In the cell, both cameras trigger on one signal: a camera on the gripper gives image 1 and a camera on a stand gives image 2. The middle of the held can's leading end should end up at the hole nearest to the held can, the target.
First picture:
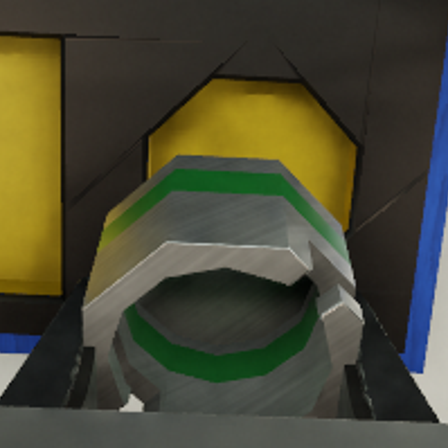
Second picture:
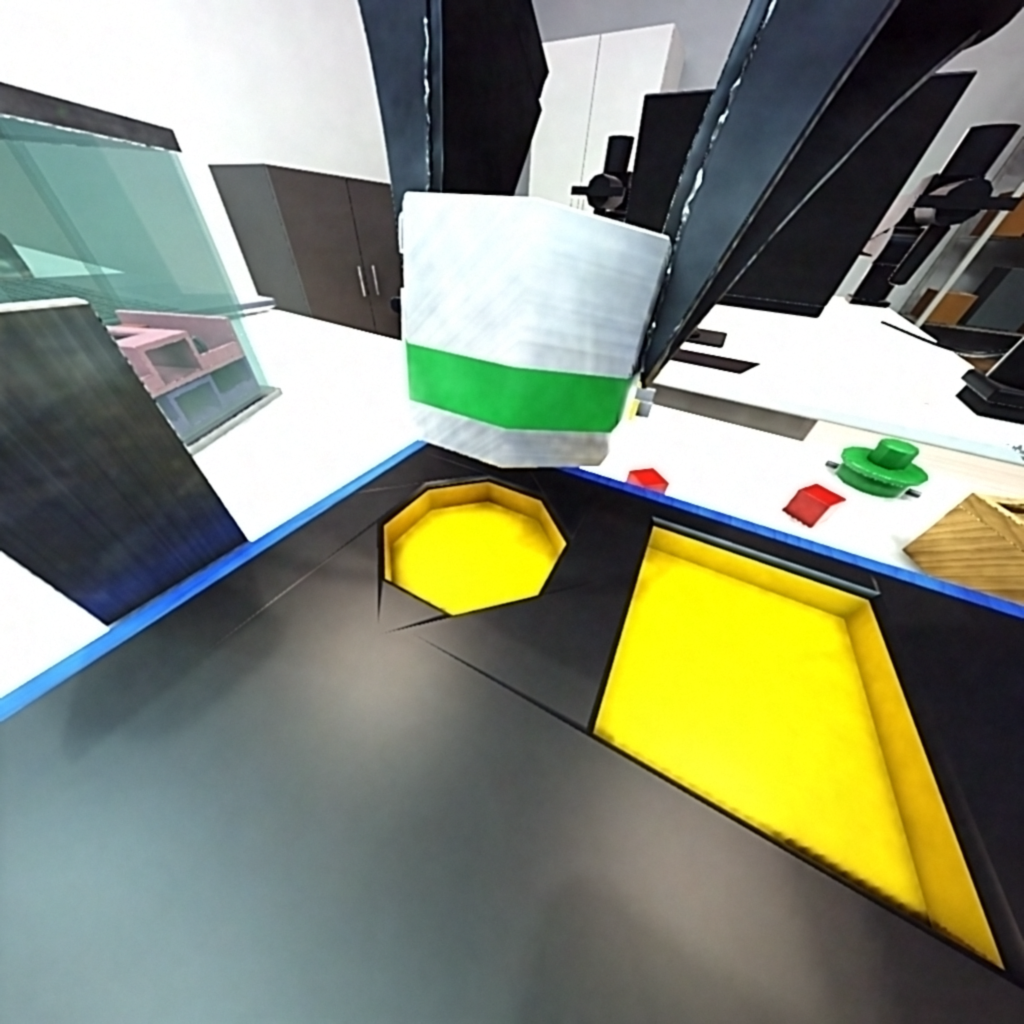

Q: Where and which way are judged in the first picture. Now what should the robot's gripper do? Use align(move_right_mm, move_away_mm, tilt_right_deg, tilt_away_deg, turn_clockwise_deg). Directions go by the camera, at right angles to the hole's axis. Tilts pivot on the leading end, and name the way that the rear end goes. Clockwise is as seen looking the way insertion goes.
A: align(6.2, -6.1, 1, -11, 0)
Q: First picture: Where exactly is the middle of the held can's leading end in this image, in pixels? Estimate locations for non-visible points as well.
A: [222, 260]
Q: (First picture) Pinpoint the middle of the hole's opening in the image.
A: [249, 186]
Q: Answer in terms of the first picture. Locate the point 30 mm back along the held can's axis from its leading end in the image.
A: [220, 363]
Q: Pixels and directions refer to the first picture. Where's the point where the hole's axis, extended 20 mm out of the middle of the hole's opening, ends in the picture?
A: [252, 214]
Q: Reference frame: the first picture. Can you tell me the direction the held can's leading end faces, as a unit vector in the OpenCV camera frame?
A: [0.02, -0.49, 0.87]
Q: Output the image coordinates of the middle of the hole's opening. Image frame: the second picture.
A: [475, 529]
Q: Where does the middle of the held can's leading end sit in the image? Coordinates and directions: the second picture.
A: [512, 425]
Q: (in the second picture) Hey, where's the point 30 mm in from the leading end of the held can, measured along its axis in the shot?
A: [538, 240]
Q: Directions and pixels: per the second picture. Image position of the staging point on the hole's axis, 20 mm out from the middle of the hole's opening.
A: [472, 461]
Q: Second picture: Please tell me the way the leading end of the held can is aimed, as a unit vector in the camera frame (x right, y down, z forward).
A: [-0.14, 0.84, 0.52]
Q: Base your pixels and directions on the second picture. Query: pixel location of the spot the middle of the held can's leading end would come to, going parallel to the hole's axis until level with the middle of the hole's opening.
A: [506, 521]
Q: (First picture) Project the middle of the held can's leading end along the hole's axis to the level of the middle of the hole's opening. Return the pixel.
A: [221, 215]
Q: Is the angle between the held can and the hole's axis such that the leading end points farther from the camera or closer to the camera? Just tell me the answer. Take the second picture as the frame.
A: closer
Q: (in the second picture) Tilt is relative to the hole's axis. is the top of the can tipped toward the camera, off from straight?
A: no
